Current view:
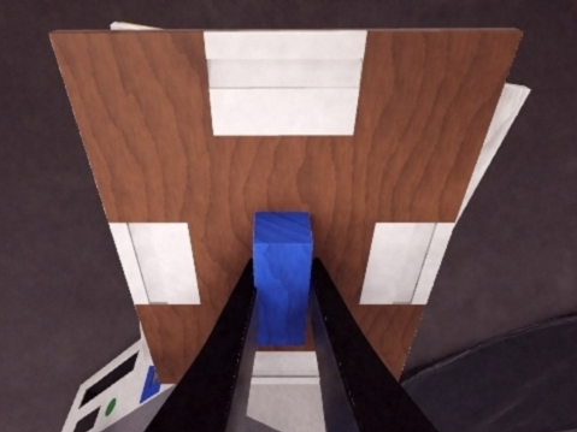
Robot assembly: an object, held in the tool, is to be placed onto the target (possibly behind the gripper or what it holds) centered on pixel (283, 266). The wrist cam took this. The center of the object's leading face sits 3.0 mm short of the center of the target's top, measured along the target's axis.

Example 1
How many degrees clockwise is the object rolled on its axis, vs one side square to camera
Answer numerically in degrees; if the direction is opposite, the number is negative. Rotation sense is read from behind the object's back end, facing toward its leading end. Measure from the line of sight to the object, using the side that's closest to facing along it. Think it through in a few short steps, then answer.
Across its leading end, its midline runs from (125, 259) to (435, 259)
Square to the camera, that would run from (127, 263) to (437, 254)
So it's rolled about 2° clockwise
Answer: 2
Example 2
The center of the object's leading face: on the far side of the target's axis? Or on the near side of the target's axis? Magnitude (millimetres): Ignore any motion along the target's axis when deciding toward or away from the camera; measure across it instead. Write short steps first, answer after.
Leading end at (280, 259), target at (283, 266)
Gap along the axis ≈ 3.0 mm
Pushed straight on, it lands at (280, 253)
Its miss has a component of 13.1 px to the near side
Scale that way ≈ 2.11 px/mm
Offset = 13.1 / 2.11 = 6.2 mm
Answer: 6.2 mm to the near side
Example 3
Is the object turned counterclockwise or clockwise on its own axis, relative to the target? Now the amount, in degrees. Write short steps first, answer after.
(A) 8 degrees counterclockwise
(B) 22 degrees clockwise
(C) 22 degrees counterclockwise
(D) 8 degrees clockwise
Across its leading end, its midline runs from (125, 259) to (435, 259)
Matched to the target, that would run from (122, 241) to (428, 275)
So it's rolled about 8° counterclockwise
Answer: A
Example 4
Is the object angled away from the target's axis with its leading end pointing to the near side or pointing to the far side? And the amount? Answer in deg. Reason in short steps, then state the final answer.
If it were straight, the object would be seen about 42° from end-on
It's seen about 41° from end-on
Its back end leans 42 - 41 = 1° to the near side, so its leading end points to the far side
Answer: 1 degree to the far side
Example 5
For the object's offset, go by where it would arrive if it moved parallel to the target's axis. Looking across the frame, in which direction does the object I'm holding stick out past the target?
To the left.
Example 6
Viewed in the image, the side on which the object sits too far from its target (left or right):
Left
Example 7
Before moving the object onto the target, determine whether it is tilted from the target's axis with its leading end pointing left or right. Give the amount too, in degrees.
0 degrees
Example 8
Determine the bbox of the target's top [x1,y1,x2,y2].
[108, 22, 533, 383]
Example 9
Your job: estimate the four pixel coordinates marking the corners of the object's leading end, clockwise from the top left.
(55, 29), (515, 27), (395, 376), (161, 376)
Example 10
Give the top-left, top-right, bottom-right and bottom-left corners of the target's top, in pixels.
(108, 22), (533, 88), (367, 383), (143, 365)
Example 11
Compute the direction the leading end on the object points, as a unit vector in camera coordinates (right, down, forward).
[0.00, -0.60, 0.80]
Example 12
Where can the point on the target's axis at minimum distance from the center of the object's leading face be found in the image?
(283, 272)
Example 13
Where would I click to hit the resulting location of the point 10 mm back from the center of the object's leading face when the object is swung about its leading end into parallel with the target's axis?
(281, 280)
